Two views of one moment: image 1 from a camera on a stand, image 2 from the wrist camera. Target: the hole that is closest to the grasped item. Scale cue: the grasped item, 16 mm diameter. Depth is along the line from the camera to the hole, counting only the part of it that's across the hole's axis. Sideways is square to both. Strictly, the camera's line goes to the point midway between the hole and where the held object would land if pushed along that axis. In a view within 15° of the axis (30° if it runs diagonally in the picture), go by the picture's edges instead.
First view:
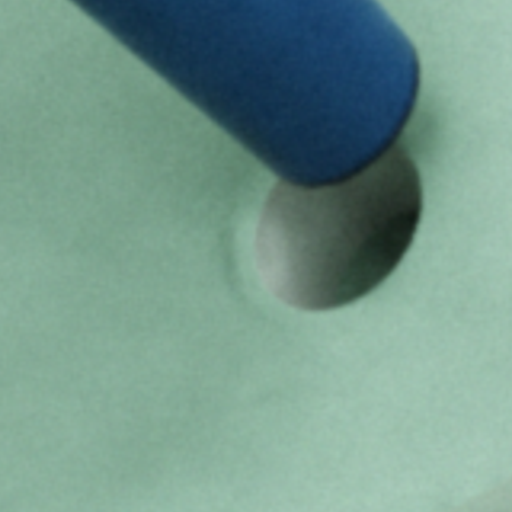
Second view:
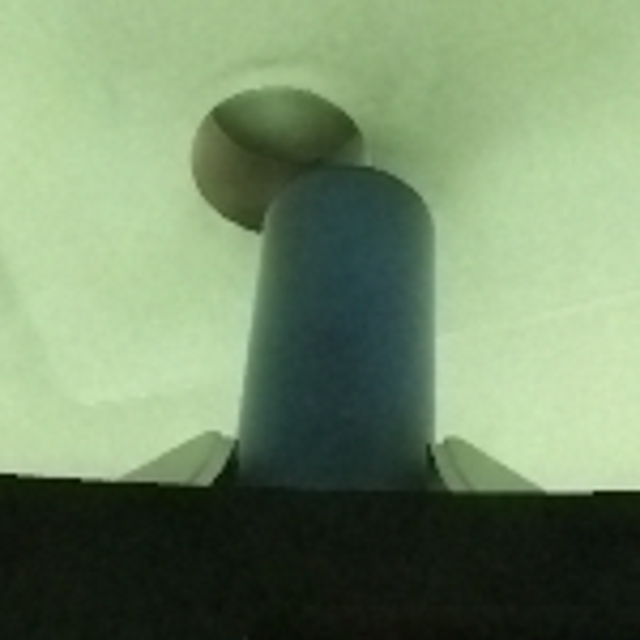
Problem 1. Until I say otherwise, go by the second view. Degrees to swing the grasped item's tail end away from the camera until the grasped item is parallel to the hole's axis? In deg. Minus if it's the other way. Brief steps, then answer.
If it were straight, the grasped item would be seen about 34° from end-on
It's seen about 33° from end-on
Its tail end leans 34 - 33 = 1° towards the camera, so its leading end points away from the camera
=> 1

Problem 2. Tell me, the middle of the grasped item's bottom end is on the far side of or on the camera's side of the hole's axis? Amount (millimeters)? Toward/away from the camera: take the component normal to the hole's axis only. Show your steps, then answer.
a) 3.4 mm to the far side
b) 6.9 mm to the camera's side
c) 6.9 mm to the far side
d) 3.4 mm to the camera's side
The second view: leading end at [349, 233], hole at [279, 163]
The first view: leading end at [339, 104], hole at [335, 219]
Let g be the gap along the axis, d the offset away from the second view's camera, and s the offset to the right in the second view
s ≈ 7.1 mm
In the second view it looks 5.8 mm out along the axis: 0.54 g + 0.84 d - 0.03 s = 5.8
In the first view it looks 5.8 mm out along the axis: 0.69 g - 0.52 d + 0.5 s = 5.8
Solving: g = 5.8 mm, d = 3.4 mm
=> a

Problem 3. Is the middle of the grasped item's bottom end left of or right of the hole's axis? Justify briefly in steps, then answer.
Leading end at [349, 233], hole at [279, 163]
Gap along the axis ≈ 5.7 mm
Pushed straight in, it lands at [351, 200]
Its miss has a component of 75.3 px right
Scale that way ≈ 10.58 px/mm
Offset = 75.3 / 10.58 = 7.1 mm
=> Right
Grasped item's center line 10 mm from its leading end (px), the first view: [268, 33]
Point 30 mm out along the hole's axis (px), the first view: [95, 8]
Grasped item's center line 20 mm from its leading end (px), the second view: [341, 360]
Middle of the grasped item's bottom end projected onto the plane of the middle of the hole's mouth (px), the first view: [374, 140]
